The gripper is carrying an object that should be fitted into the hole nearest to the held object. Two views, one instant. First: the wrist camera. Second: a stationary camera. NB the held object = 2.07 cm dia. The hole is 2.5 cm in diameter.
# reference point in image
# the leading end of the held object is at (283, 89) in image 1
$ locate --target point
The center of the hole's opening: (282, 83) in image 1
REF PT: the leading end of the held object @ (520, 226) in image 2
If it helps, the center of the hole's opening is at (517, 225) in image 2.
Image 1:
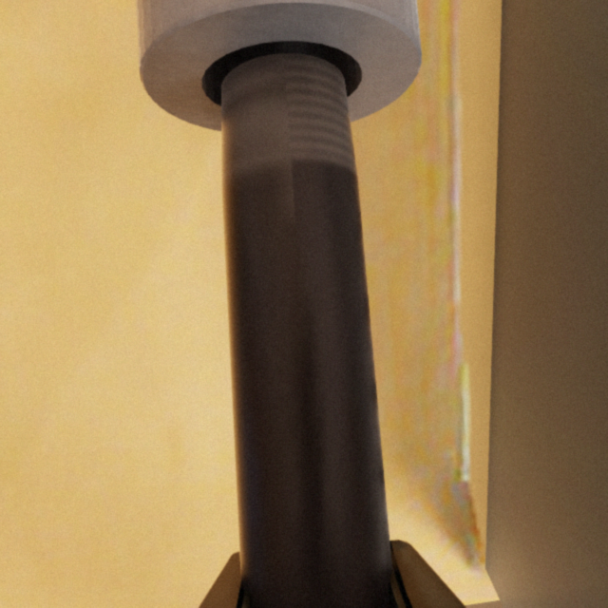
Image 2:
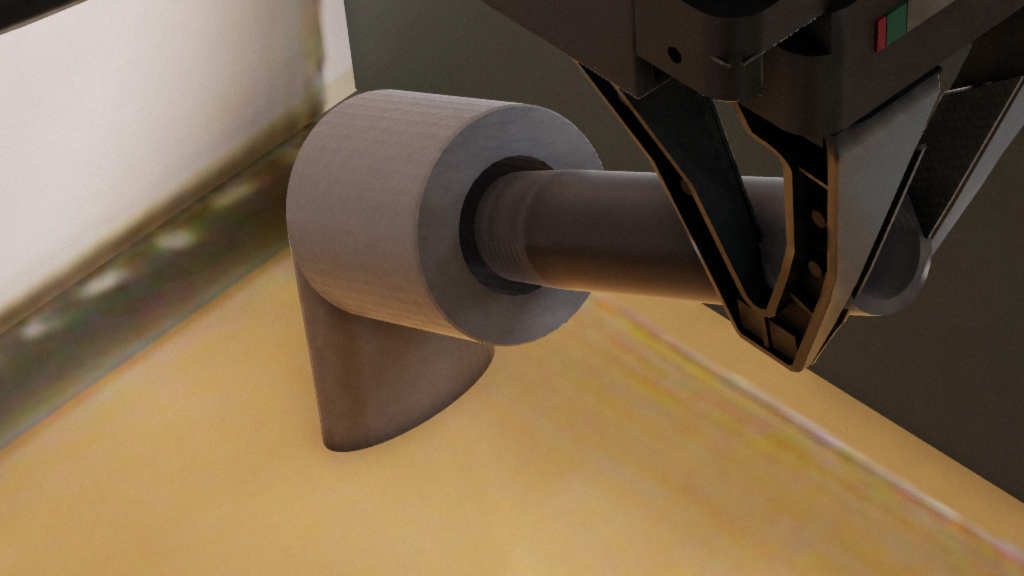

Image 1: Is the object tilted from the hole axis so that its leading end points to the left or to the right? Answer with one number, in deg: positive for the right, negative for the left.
0

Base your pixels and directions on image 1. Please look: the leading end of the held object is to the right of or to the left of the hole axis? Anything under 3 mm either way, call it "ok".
ok

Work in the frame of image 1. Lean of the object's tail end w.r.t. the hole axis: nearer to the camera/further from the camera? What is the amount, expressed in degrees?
4° nearer

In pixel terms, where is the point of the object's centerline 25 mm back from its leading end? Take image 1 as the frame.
(293, 243)

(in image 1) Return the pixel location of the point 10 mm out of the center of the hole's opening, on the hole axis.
(286, 145)

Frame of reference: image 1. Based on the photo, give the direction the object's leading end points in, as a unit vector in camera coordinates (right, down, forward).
[-0.07, -0.99, 0.16]

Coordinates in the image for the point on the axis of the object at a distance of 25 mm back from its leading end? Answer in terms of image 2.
(602, 231)

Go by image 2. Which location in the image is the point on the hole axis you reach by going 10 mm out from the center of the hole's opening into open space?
(550, 231)

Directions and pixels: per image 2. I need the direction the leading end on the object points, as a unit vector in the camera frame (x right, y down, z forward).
[-0.56, -0.06, 0.83]

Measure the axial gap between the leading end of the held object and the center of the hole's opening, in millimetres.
0.8

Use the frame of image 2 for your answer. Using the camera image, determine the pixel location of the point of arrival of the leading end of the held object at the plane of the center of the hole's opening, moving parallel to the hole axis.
(517, 225)

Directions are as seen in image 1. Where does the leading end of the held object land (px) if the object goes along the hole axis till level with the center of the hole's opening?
(282, 83)

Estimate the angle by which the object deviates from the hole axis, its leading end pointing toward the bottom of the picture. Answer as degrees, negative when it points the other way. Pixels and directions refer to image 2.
3
